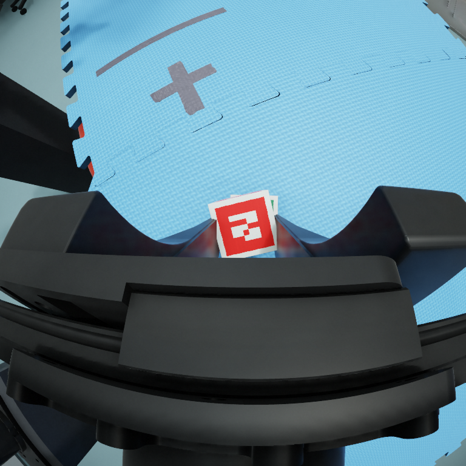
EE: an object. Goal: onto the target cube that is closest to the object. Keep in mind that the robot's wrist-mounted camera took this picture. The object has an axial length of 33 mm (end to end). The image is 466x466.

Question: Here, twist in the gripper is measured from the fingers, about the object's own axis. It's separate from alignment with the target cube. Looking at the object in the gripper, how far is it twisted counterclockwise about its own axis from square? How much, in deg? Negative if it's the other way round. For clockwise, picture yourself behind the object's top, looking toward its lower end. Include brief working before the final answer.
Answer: Across its lower end, its midline runs from [221, 225] to [269, 213]
Square in the fingers, that would run from [221, 219] to [270, 219]
So it's rolled about 13° counterclockwise
Final answer: 13

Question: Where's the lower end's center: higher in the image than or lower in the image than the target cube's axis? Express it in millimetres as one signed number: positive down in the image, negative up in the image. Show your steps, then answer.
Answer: Lower end at [245, 219], target cube at [253, 218]
Gap along the axis ≈ 4.1 mm
Pushed straight on, it lands at [245, 219]
Its miss has a component of 1.0 px down in the image
Scale that way ≈ 1.47 px/mm
Offset = 1.0 / 1.47 = 0.7 mm
Final answer: 0.7

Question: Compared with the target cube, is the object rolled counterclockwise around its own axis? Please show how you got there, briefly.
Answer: Across its lower end, its midline runs from [221, 225] to [269, 213]
Matched to the target cube, that would run from [220, 218] to [270, 220]
So it's rolled about 15° counterclockwise
Final answer: yes

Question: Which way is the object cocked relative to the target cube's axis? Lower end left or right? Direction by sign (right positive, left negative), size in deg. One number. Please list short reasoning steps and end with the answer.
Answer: Lower end at [245, 219]
30 mm back along its center line: [245, 226]
If it were straight, that would be at [243, 215]
The difference has a component of 1.4 px right
At about 1.86 px/mm, that's 1.4 / 1.86 = 0.8 mm
Its top leans asin(0.8 / 30) = 2° that way, so its lower end points left
Final answer: -2

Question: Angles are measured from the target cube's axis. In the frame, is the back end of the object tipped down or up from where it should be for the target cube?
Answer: down

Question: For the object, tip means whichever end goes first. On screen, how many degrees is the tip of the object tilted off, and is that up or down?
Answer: 11°, up

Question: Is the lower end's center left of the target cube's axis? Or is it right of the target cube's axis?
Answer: left

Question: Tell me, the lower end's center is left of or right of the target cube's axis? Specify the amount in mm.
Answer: left, 5.3 mm
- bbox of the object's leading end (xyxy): [215, 189, 274, 248]
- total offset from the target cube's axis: 5.3 mm
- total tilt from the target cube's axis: 11°
